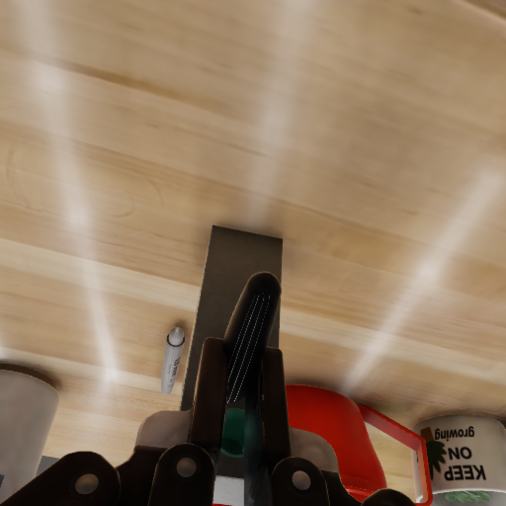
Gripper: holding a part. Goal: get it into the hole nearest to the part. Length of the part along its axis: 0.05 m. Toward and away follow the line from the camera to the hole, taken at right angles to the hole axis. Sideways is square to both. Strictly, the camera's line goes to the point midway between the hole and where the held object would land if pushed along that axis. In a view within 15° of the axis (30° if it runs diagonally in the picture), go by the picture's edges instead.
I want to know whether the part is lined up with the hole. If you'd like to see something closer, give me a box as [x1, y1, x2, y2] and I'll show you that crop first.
[110, 270, 320, 480]
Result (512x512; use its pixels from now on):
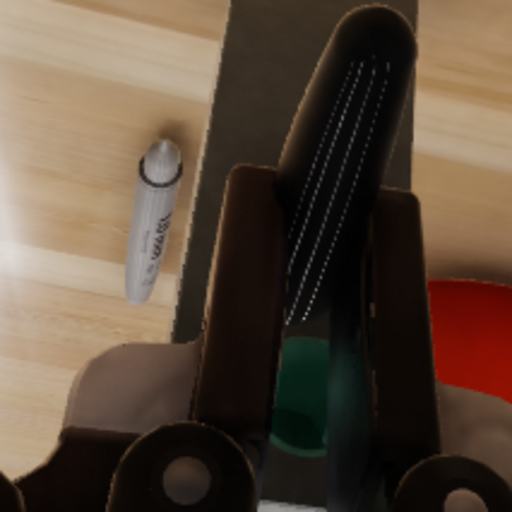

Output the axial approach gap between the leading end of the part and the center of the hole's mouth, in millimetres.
21.4

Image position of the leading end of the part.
[293, 283]

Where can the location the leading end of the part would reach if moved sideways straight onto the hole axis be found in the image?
[342, 337]

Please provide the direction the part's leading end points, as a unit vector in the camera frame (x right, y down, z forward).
[-0.21, 0.72, 0.67]

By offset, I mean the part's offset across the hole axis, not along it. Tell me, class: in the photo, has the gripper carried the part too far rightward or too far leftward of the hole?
It has carried it too far leftward.

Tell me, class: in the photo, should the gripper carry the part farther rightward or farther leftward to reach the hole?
It should carry it farther rightward.

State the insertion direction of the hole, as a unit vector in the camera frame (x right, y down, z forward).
[-0.21, 0.62, 0.76]

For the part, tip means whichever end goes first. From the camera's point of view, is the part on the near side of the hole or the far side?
The far side.

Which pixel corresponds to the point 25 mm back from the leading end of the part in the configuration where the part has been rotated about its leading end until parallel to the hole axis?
[331, 195]

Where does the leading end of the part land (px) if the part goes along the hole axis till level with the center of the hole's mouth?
[267, 343]

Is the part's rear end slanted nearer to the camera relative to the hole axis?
No

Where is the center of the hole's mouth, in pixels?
[311, 392]
